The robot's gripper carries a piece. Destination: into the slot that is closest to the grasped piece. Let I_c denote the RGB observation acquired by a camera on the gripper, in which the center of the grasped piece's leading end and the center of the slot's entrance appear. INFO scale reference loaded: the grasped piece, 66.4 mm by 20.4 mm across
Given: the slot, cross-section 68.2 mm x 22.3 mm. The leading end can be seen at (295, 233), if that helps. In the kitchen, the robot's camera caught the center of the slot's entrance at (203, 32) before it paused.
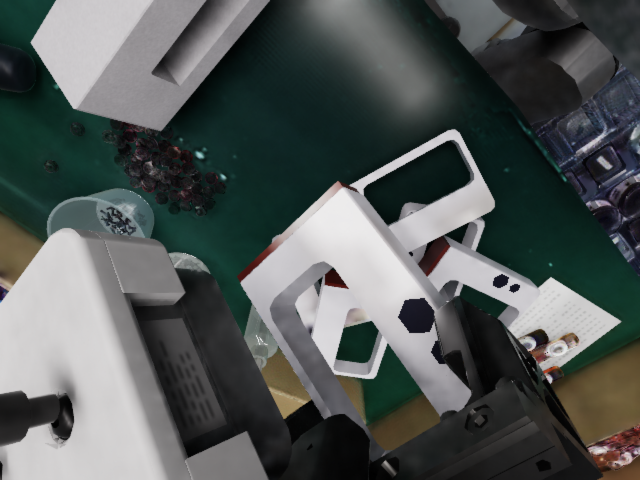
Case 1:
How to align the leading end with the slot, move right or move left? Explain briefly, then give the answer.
Leading end at (295, 233), slot at (203, 32)
Gap along the axis ≈ 118.6 mm
Pushed straight in, it lands at (161, 49)
Its miss has a component of 43.8 px left
Scale that way ≈ 1.93 px/mm
Offset = 43.8 / 1.93 = 22.7 mm
=> right
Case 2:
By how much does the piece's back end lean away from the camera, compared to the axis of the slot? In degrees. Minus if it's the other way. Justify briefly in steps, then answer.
If it were straight, the piece would be seen about 77° from end-on
It's seen about 68° from end-on
Its back end leans 77 - 68 = 9° towards the camera, so its leading end points away from the camera
=> -9
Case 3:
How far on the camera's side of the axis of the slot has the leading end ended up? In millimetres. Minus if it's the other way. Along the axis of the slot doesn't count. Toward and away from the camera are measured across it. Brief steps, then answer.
Leading end at (295, 233), slot at (203, 32)
Gap along the axis ≈ 118.6 mm
Pushed straight in, it lands at (161, 49)
Its miss has a component of 12.1 px towards the camera
Scale that way ≈ 1.53 px/mm
Offset = 12.1 / 1.53 = 7.9 mm
=> 7.9
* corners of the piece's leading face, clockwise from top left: (236, 276), (338, 180), (356, 188), (261, 275)
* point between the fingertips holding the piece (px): (383, 354)
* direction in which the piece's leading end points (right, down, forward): [-0.54, -0.78, 0.33]
